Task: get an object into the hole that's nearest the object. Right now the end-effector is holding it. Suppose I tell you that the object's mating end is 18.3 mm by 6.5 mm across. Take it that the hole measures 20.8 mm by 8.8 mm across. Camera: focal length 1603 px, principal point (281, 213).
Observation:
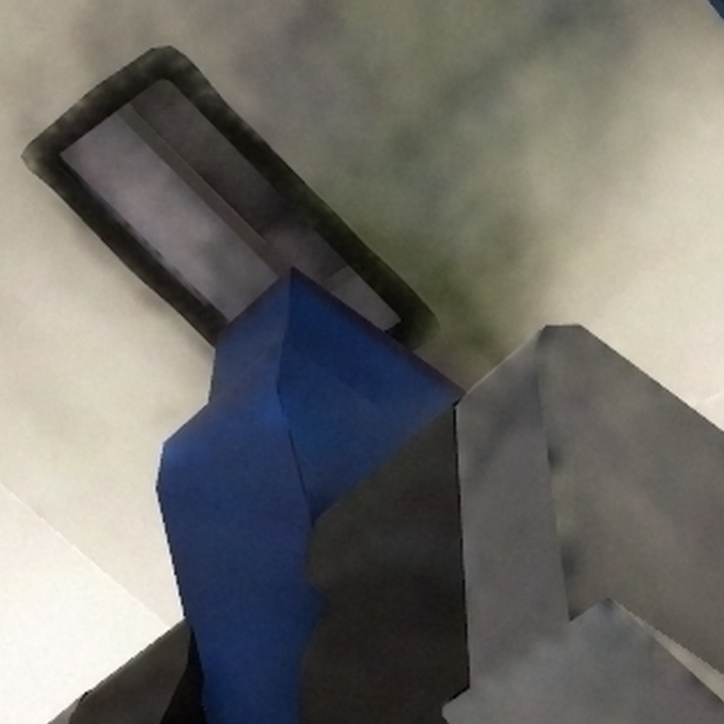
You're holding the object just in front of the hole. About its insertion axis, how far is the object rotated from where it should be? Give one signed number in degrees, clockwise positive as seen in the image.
-9°
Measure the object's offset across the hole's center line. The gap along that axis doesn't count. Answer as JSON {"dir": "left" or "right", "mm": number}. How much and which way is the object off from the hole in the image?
{"dir": "right", "mm": 9.5}
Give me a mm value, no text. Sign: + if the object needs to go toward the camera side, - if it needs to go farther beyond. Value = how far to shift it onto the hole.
5.6
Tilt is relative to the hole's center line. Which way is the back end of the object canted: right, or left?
It's canted right.
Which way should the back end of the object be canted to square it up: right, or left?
It should be canted left.
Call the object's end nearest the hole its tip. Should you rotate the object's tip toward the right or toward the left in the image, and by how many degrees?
Toward the right, 3°
